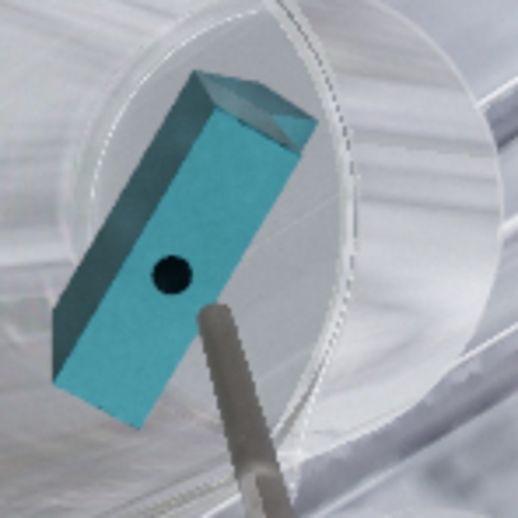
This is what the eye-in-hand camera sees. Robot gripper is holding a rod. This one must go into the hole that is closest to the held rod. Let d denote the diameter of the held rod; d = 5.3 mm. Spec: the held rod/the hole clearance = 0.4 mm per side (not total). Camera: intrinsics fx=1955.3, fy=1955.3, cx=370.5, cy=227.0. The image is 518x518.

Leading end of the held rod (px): (213, 315)
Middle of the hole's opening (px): (172, 275)
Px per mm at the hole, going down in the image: 6.4
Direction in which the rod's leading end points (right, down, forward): [-0.16, -0.24, 0.96]

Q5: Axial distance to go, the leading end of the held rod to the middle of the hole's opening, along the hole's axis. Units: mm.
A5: Can't tell exactly when looking along the axis: probably 0 to 17 mm. A side view would help.
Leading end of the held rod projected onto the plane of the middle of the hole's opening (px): (207, 297)
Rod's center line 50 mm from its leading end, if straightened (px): (246, 409)

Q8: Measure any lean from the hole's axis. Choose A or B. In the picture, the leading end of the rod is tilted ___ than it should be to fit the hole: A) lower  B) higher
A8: B

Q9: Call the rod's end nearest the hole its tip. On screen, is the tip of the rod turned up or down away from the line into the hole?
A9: up

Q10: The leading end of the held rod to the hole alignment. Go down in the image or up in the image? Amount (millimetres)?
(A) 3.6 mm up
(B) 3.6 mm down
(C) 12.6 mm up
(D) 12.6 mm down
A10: A

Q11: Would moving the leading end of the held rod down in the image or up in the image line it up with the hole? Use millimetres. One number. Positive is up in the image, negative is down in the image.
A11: 3.6

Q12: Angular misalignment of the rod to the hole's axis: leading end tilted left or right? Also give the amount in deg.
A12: 0°
